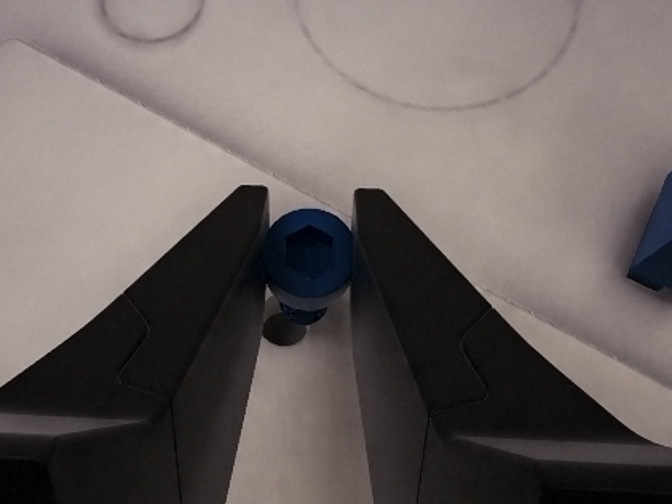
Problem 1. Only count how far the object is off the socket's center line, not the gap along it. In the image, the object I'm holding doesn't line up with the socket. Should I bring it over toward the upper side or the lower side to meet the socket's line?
lower

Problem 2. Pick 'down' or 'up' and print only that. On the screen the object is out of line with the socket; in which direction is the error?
up

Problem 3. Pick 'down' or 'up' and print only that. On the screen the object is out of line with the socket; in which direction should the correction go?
down

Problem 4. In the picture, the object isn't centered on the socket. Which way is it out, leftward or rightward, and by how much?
Rightward, 3.2 mm
